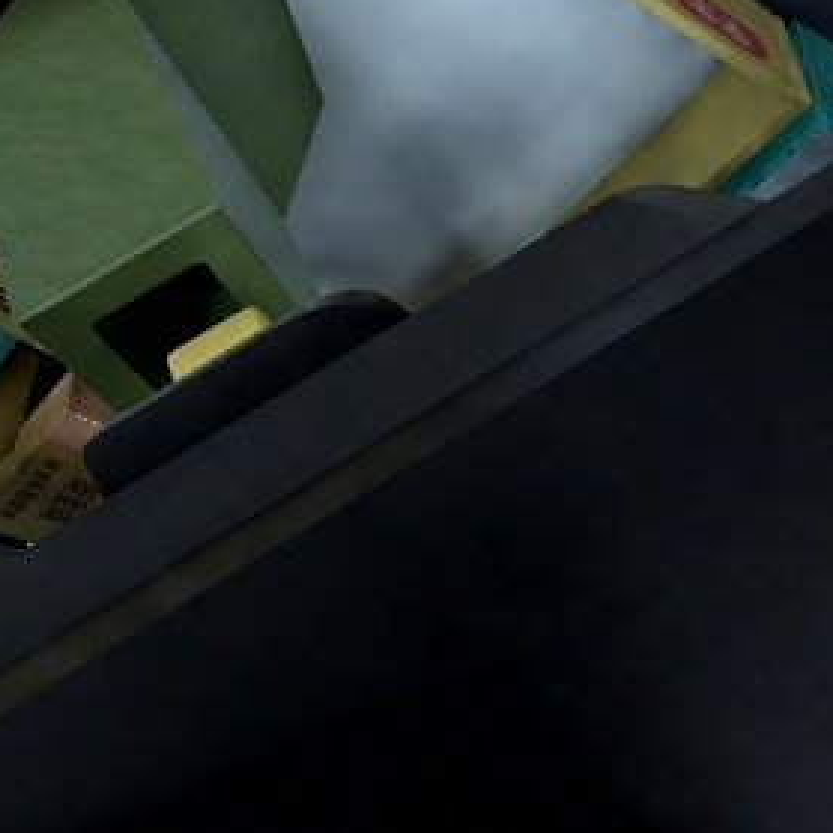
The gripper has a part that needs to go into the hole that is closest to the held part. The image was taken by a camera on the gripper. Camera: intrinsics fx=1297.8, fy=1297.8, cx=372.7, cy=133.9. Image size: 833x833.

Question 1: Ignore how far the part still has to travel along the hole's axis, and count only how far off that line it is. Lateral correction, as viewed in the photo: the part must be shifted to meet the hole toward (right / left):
Left

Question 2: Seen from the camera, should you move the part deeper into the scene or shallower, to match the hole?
Shallower

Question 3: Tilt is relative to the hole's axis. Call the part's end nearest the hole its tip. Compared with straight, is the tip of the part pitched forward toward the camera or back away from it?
The tip is pitched back away from the camera.

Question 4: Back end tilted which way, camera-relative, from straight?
Toward the camera.

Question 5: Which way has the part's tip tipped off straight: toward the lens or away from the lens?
Away from the lens, by 5°.
